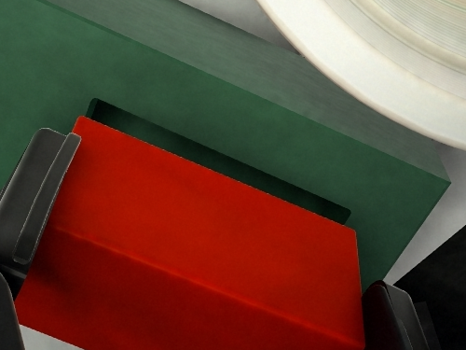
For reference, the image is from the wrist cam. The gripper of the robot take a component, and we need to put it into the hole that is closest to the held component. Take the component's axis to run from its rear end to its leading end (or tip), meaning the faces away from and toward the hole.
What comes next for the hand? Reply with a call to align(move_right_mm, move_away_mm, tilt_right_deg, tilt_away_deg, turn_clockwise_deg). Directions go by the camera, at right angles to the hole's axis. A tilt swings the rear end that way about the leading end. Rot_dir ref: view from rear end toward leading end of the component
align(0.0, 7.6, 0, -12, -1)

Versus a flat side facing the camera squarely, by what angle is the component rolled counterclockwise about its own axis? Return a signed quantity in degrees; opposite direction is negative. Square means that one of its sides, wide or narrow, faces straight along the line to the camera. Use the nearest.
-16

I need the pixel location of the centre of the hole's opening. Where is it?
(194, 213)

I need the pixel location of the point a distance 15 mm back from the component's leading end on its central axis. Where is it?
(182, 275)

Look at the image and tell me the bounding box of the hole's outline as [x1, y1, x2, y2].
[57, 99, 350, 310]

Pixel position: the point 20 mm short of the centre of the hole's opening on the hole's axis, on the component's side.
(184, 264)

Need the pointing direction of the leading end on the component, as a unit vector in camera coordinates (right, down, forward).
[0.14, -0.62, 0.77]

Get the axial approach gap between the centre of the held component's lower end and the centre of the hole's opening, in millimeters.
16

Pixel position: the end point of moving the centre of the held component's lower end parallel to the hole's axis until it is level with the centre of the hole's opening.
(199, 184)

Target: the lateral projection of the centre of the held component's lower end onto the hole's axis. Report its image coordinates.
(186, 251)
